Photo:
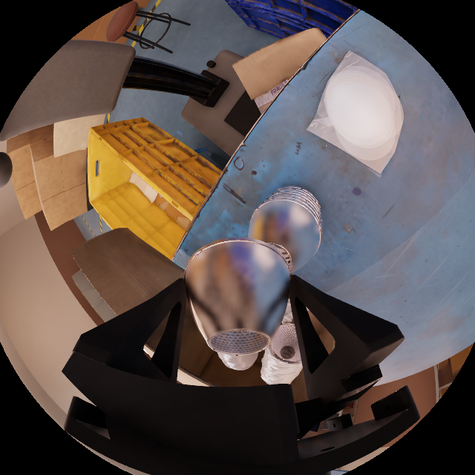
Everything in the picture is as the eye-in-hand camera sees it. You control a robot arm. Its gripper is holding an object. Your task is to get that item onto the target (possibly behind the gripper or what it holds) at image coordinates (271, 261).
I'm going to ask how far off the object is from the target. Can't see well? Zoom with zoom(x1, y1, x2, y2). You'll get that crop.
zoom(130, 190, 310, 370)
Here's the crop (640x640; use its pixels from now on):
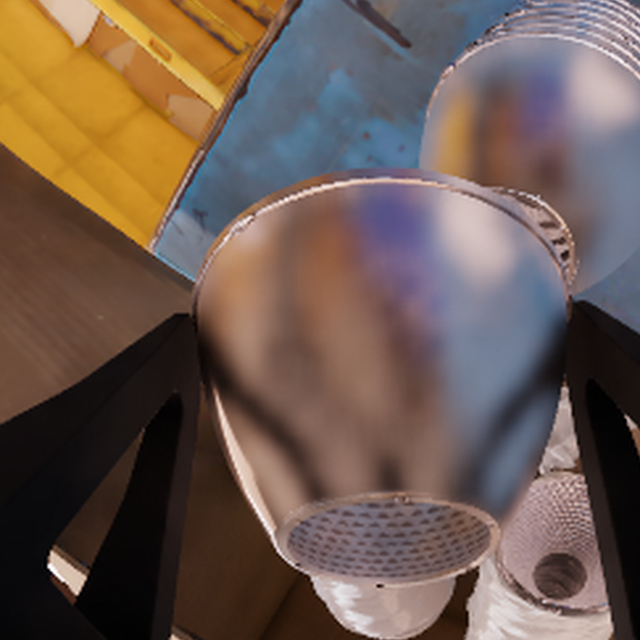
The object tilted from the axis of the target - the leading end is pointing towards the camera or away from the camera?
away
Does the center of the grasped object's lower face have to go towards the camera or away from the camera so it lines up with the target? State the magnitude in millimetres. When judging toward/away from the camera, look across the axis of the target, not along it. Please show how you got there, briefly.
Leading end at [382, 329], target at [503, 252]
Gap along the axis ≈ 28.4 mm
Pushed straight on, it lands at [436, 245]
Its miss has a component of 26.4 px away from the camera
Scale that way ≈ 3.53 px/mm
Offset = 26.4 / 3.53 = 7.5 mm
=> 7.5 mm towards
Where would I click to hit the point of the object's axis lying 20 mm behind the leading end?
[384, 414]
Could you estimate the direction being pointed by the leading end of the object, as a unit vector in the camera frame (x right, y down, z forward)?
[-0.02, -0.51, 0.86]
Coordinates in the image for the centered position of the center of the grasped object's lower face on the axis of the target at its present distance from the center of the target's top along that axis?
[458, 343]
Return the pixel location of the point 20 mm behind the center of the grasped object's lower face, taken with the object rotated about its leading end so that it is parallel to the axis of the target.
[331, 405]
